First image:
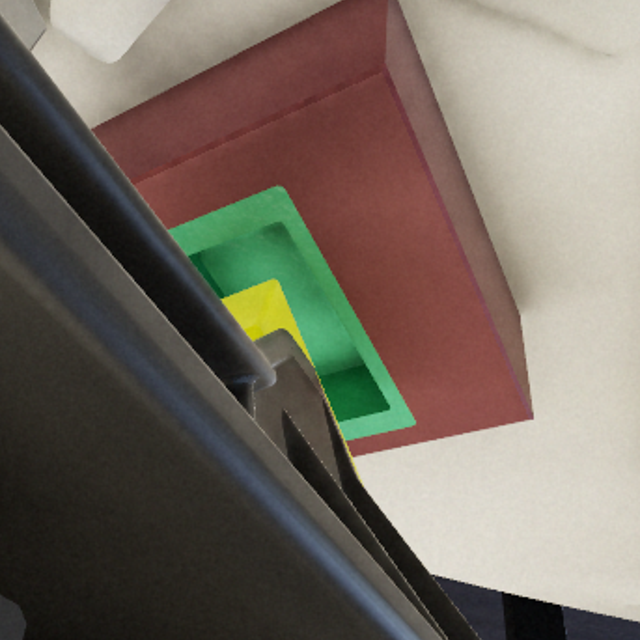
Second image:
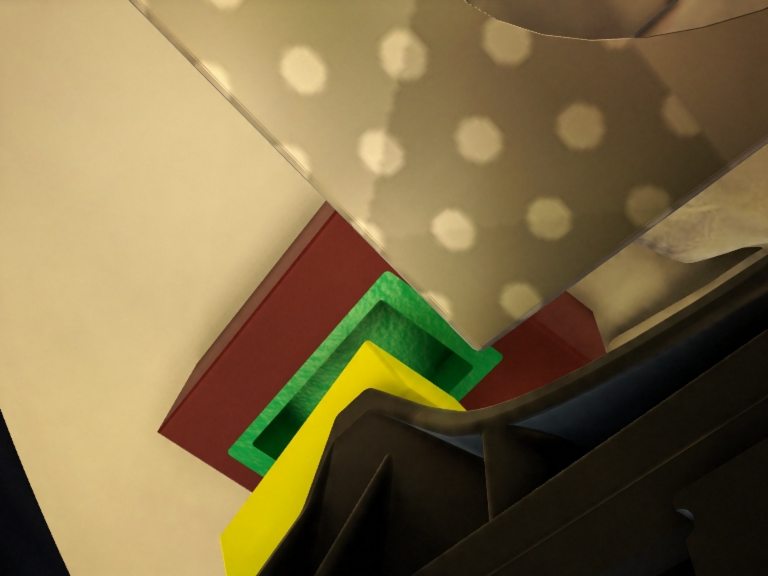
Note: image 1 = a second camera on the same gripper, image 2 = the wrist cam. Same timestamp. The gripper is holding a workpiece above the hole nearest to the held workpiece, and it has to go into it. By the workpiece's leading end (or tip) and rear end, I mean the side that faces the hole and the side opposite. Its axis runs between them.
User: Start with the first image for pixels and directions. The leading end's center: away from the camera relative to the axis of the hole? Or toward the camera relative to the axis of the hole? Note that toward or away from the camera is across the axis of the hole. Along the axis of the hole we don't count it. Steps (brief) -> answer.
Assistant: The first image: leading end at (266, 427), hole at (280, 342)
The second image: leading end at (339, 465), hole at (358, 407)
Let g be the gap along the axis, d the offset away from the first image's camera, and s the offset to the right in the first image
s ≈ -0.3 mm
In the first image it looks 18.1 mm out along the axis: 0.69 g + 0.72 d = 18.1
In the second image it looks -1.5 mm across the axis (right is positive): -0.87 d + 0.5 s = -1.5
Solving: g = 24.6 mm, d = 1.6 mm
Answer: away
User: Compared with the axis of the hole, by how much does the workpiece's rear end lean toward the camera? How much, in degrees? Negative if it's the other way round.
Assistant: 24
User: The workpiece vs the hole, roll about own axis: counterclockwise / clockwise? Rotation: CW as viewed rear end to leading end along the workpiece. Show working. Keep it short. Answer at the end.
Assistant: Across its leading end, its midline runs from (204, 447) to (331, 405)
Matched to the hole, that would run from (205, 449) to (330, 403)
So it's rolled about 2° clockwise
Answer: clockwise
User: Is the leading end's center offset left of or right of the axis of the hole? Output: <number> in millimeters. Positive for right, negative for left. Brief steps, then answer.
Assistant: Leading end at (266, 427), hole at (280, 342)
Gap along the axis ≈ 24.4 mm
Pushed straight in, it lands at (278, 347)
Its miss has a component of 1.2 px left
Scale that way ≈ 4.33 px/mm
Offset = 1.2 / 4.33 = 0.3 mm
Answer: -0.3
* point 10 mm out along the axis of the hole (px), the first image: (275, 373)
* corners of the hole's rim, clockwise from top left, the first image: (155, 268), (281, 219), (392, 409), (279, 436)
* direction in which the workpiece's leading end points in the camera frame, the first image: [0.18, -0.41, 0.90]
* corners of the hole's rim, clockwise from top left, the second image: (380, 298), (474, 367), (338, 501), (250, 444)
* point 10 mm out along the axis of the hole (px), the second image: (353, 429)
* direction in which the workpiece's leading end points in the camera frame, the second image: [-0.29, -0.26, 0.92]
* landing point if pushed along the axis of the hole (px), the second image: (352, 407)
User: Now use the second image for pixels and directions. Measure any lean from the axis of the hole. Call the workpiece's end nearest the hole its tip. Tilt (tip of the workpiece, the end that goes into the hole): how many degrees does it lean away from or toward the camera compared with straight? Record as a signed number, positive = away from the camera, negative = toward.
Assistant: 15°
